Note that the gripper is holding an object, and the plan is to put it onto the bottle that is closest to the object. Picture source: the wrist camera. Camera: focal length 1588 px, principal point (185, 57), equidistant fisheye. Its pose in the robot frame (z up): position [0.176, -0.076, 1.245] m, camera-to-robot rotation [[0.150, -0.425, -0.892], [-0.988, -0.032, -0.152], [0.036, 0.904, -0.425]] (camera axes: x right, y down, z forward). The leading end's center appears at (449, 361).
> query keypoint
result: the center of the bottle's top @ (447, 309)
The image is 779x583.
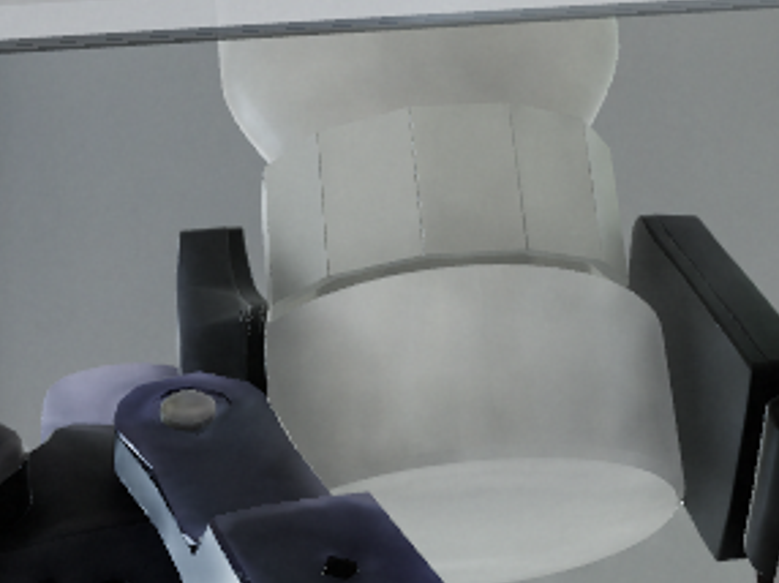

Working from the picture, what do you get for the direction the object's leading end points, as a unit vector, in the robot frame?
[-0.17, -0.04, -0.99]
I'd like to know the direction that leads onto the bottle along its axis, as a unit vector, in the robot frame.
[0.00, 0.00, -1.00]
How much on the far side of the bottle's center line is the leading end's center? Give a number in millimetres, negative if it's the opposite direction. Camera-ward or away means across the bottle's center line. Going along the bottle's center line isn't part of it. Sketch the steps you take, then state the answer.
Leading end at (449, 361), bottle at (447, 309)
Gap along the axis ≈ 5.7 mm
Pushed straight on, it lands at (444, 308)
Its miss has a component of 1.5 px to the near side
Scale that way ≈ 2.54 px/mm
Offset = 1.5 / 2.54 = 0.6 mm
Answer: -0.6
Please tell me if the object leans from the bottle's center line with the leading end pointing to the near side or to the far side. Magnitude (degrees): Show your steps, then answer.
If it were straight, the object would be seen about 76° from end-on
It's seen about 67° from end-on
Its tail end leans 76 - 67 = 9° to the near side, so its leading end points to the far side
Answer: Far side, 9°
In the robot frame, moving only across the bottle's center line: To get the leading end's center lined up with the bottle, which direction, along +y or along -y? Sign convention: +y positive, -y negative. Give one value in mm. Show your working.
Move right ≈ 0.4 mm, along [0.33, -0.95, 0.00]
Move to the far side ≈ 0.6 mm, along [-0.95, -0.33, 0.00]
y: 0.4 × -0.95 + 0.6 × -0.33 = -0.6 mm
Answer: -0.6
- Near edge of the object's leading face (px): (439, 265)
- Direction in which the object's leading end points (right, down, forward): [-0.02, -0.82, 0.57]
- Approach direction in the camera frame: [-0.04, -0.90, 0.42]
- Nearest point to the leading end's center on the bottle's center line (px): (452, 362)
